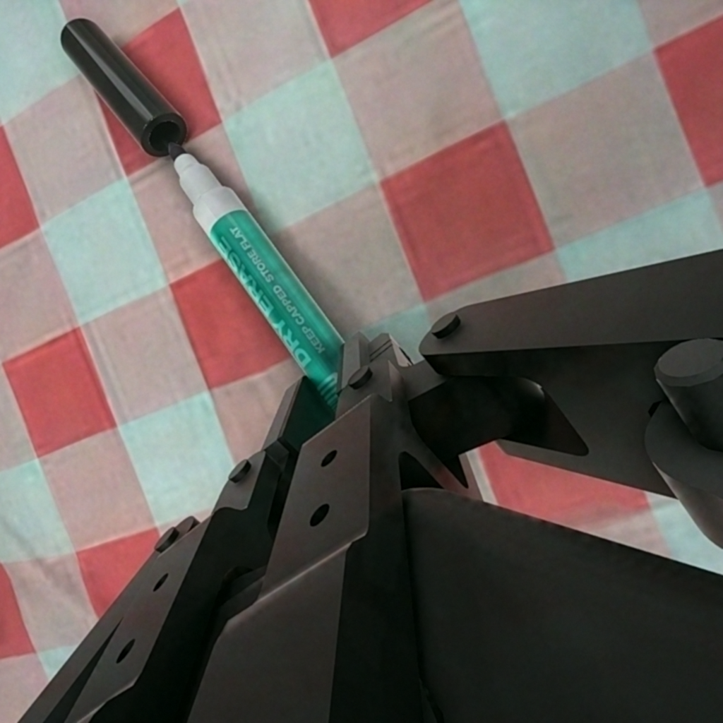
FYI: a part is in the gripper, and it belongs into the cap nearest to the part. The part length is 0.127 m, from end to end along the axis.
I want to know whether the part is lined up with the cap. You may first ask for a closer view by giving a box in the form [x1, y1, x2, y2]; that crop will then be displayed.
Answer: [120, 90, 250, 220]
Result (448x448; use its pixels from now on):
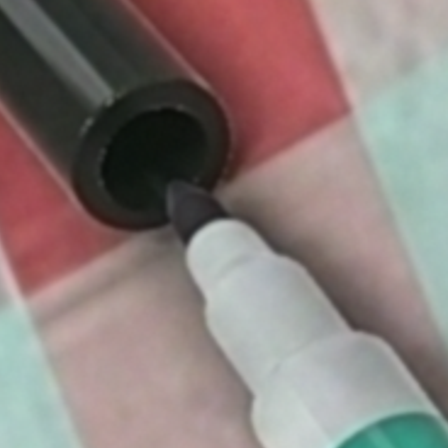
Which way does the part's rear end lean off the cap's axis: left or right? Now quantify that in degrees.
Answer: 4 deg left
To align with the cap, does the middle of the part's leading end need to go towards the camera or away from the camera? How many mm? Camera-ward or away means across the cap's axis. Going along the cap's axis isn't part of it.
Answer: 1.7 mm towards
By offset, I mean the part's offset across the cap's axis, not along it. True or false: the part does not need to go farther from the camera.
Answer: True
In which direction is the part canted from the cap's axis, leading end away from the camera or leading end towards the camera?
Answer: away
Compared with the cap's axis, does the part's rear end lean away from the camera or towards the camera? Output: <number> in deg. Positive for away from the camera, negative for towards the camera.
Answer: -4
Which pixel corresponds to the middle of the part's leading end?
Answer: (174, 186)
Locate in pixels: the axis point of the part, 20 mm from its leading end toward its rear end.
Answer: (287, 341)
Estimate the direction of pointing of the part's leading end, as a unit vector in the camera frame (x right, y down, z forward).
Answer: [-0.59, -0.80, 0.14]
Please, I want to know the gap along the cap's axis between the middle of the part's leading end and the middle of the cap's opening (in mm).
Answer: 1.7
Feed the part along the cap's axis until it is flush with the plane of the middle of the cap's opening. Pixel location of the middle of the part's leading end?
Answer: (163, 173)
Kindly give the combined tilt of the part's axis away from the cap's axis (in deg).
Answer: 6
